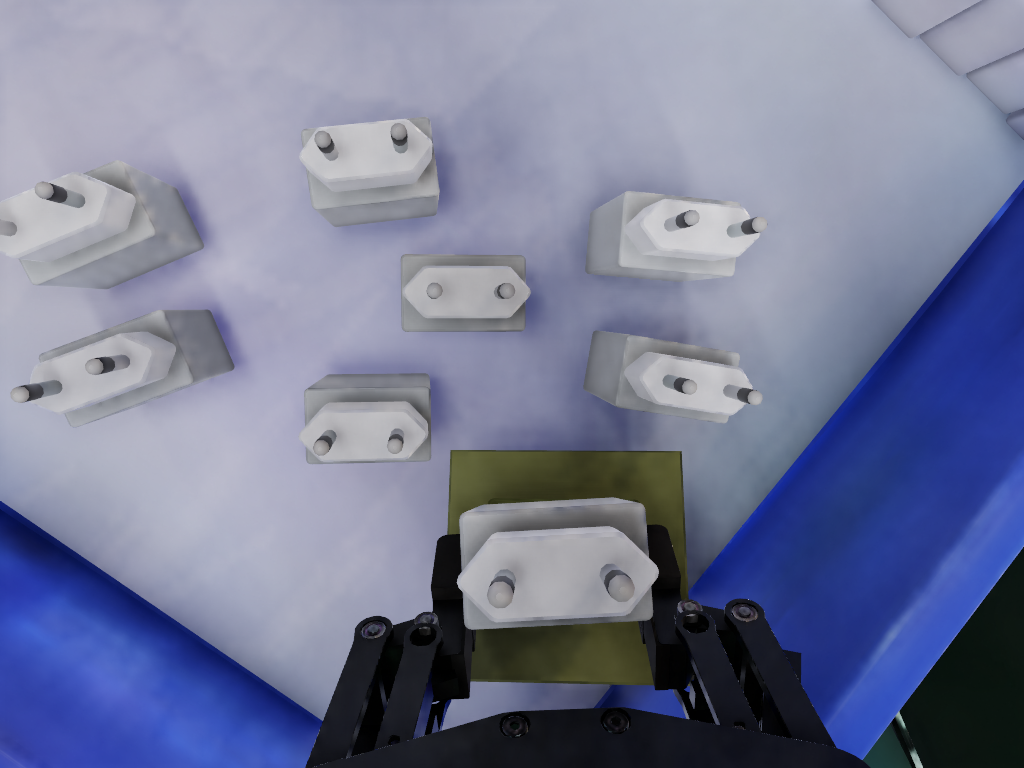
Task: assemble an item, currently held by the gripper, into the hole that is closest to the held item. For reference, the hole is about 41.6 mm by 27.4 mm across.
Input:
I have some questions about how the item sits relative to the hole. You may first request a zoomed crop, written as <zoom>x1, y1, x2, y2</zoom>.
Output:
<zoom>410, 410, 740, 740</zoom>
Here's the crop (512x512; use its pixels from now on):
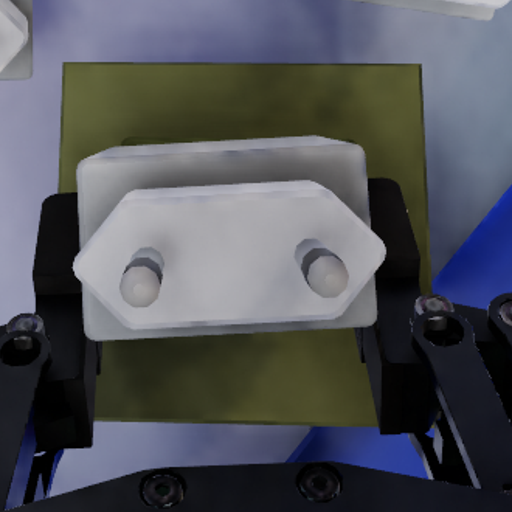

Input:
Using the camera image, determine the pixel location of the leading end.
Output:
(218,209)

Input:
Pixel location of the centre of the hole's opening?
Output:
(238,217)

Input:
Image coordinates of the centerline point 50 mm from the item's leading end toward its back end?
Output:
(225,243)

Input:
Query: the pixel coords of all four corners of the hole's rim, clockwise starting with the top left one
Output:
(120,136), (358,138), (363,302), (116,298)

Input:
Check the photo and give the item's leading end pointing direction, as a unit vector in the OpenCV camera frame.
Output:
[0.03, 0.13, 0.99]

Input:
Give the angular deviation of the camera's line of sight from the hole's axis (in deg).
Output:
4°

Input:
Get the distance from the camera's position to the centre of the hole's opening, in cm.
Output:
20.7 cm

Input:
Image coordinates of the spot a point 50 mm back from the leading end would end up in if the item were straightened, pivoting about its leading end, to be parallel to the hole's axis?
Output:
(217,181)

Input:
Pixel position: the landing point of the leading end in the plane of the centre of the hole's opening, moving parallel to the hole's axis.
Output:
(218,212)

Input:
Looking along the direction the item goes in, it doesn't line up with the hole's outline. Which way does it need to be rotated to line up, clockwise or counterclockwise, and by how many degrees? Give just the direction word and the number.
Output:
clockwise 4

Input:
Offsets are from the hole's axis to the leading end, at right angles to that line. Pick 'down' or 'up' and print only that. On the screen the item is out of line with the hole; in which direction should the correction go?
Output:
down

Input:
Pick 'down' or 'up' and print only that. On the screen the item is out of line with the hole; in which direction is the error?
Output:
up

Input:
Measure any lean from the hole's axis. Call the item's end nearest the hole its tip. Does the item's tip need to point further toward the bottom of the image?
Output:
Yes

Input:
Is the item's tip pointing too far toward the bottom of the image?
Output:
No

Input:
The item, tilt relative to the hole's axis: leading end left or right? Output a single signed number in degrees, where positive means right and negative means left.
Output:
-1

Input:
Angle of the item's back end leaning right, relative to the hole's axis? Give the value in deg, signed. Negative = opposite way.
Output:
1
